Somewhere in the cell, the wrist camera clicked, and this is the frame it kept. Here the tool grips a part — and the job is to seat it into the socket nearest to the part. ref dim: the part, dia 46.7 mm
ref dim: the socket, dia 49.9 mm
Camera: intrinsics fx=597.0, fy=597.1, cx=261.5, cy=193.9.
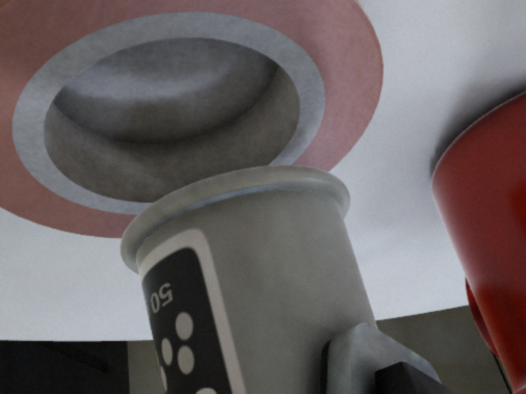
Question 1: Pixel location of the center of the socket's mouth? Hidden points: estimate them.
(177, 133)
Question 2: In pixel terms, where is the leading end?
(235, 220)
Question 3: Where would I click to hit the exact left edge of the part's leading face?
(122, 248)
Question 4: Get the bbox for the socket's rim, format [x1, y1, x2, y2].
[43, 38, 299, 202]
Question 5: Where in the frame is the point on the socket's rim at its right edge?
(300, 109)
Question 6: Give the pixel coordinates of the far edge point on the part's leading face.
(239, 257)
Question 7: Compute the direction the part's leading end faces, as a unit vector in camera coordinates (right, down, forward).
[-0.26, -0.87, 0.41]
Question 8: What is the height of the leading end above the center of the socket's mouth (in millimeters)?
15.2 mm
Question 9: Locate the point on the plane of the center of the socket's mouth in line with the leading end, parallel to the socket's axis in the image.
(221, 160)
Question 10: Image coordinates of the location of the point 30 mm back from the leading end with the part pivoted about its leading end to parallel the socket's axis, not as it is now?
(268, 364)
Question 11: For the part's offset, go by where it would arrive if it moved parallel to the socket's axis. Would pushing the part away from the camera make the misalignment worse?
Yes
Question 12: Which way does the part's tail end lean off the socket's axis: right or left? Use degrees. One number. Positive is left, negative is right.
-1.9
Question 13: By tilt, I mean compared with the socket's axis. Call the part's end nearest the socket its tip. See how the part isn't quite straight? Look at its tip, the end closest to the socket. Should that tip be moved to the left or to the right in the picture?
Right
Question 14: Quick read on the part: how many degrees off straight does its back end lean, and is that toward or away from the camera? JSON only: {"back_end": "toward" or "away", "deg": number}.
{"back_end": "away", "deg": 6.2}
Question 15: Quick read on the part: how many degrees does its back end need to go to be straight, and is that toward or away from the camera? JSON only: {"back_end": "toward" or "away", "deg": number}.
{"back_end": "toward", "deg": 6.2}
